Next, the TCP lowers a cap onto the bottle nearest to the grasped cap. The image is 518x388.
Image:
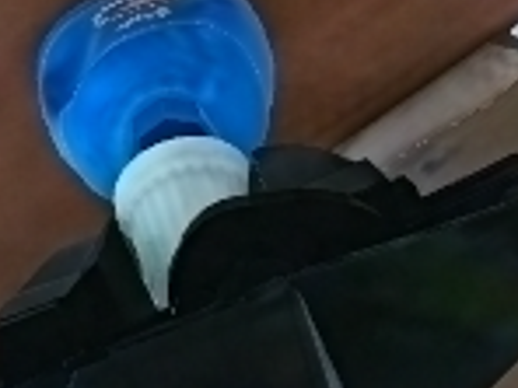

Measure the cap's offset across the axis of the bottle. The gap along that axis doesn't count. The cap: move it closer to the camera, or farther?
Farther
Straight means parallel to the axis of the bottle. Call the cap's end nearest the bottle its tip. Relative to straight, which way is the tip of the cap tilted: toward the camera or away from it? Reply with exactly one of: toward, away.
toward
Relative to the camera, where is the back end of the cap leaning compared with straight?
Away from the camera
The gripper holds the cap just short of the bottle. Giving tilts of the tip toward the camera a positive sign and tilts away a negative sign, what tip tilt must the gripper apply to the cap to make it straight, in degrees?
-25°
